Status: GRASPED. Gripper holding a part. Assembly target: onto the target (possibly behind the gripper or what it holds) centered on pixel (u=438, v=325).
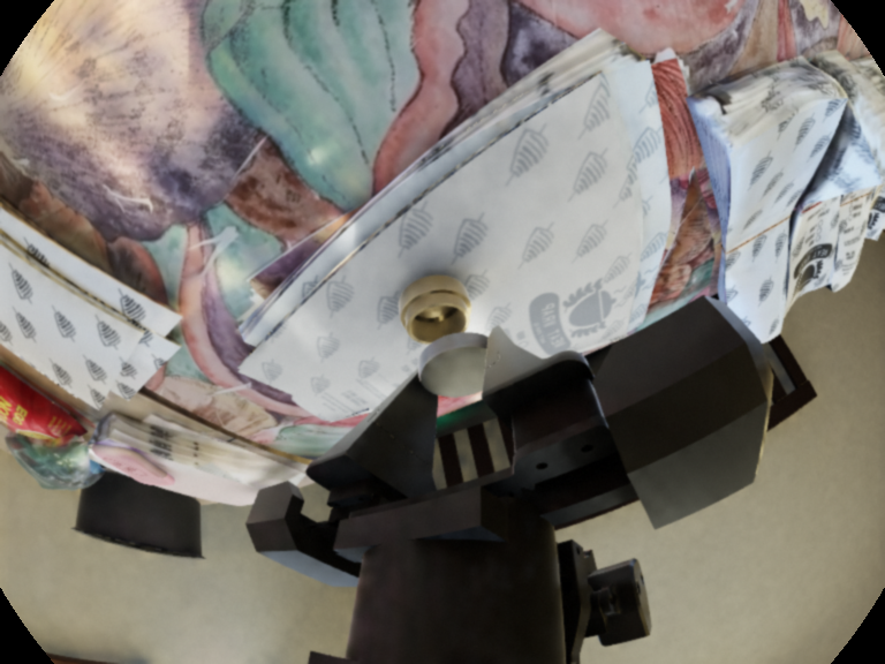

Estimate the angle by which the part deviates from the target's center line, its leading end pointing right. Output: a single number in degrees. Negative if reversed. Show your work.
Leading end at (459, 360)
10 mm back along its center line: (463, 377)
If it were straight, that would be at (464, 378)
The difference has a component of 0.9 px left
At about 2.21 px/mm, that's 0.9 / 2.21 = 0.4 mm
Its tail end leans asin(0.4 / 10) = 2° that way, so its leading end points right
=> 2
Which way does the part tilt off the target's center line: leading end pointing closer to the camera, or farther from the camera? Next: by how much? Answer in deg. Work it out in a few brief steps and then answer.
If it were straight, the part would be seen about 58° from end-on
It's seen about 52° from end-on
Its tail end leans 58 - 52 = 6° closer to the camera, so its leading end points farther from the camera
=> 6° farther
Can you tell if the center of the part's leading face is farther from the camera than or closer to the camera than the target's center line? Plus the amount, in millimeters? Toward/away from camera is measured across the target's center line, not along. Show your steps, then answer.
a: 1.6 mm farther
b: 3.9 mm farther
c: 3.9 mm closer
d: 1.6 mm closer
Leading end at (459, 360), target at (438, 325)
Gap along the axis ≈ 26.5 mm
Pushed straight on, it lands at (449, 317)
Its miss has a component of 4.7 px closer to the camera
Scale that way ≈ 1.21 px/mm
Offset = 4.7 / 1.21 = 3.9 mm
=> c
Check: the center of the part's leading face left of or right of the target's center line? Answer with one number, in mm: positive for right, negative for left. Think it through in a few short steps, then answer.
Leading end at (459, 360), target at (438, 325)
Gap along the axis ≈ 26.5 mm
Pushed straight on, it lands at (449, 317)
Its miss has a component of 11.9 px right
Scale that way ≈ 1.93 px/mm
Offset = 11.9 / 1.93 = 6.2 mm
=> 6.2
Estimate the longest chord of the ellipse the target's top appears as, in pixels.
64
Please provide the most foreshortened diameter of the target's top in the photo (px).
40
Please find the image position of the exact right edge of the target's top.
(470, 317)
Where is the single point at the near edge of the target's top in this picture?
(433, 304)
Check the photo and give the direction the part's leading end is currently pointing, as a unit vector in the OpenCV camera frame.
[-0.12, -0.72, 0.68]
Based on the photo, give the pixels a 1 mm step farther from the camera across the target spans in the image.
1.2
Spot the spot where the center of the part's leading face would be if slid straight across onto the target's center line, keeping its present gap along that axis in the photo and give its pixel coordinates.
(447, 367)
